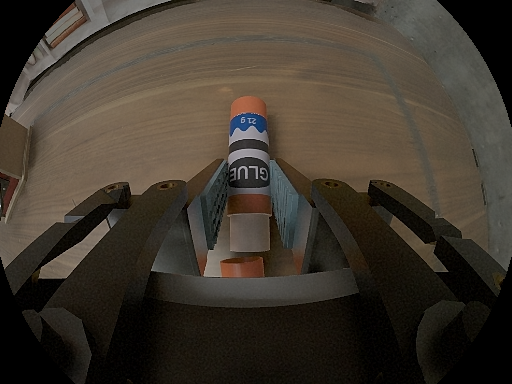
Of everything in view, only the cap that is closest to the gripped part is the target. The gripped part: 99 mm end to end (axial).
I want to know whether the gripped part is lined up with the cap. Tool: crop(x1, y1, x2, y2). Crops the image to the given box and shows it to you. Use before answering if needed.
crop(140, 120, 340, 320)
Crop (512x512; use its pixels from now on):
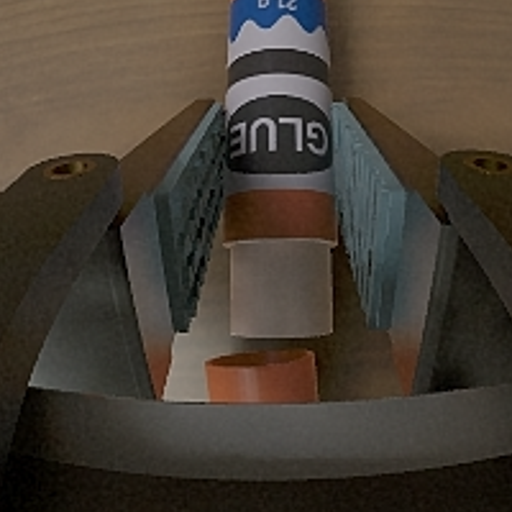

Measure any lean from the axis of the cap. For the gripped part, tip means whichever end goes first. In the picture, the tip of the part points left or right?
left

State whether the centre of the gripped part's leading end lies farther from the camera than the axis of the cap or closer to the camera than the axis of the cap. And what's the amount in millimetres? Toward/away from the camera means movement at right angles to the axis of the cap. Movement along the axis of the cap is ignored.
Can't tell exactly from this view: probably between 12.0 mm closer and 6.0 mm farther. A closer look or another angle would help.

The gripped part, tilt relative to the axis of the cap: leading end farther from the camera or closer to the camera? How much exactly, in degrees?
0.5° closer

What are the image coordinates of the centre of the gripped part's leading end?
(281, 333)

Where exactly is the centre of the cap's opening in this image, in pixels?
(259, 357)

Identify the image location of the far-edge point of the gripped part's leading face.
(280, 329)

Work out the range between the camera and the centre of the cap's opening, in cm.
11.3 cm

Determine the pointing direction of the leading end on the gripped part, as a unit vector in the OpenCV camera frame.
[0.02, 0.97, -0.23]

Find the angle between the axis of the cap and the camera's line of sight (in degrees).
81.7

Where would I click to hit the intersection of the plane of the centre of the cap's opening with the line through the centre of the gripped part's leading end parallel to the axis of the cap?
(284, 359)
